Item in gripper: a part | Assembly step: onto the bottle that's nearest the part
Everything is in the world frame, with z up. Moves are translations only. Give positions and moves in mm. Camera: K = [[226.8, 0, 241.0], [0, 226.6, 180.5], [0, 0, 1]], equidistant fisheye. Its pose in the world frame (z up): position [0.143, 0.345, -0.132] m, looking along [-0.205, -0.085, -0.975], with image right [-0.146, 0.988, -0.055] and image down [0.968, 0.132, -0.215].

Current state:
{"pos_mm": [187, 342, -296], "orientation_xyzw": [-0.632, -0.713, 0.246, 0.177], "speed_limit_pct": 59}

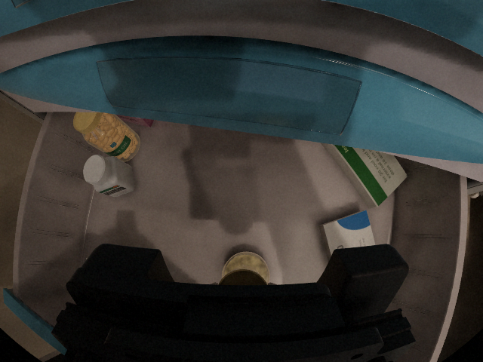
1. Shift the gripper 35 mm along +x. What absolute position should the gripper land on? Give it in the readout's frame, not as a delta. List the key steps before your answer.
Now at [187, 342, -296]
Move by [35, 0, 0]
x: 187 + 35 = 222
y: 342 + 0 = 342
z: -296 + 0 = -296
Answer: [222, 342, -296]
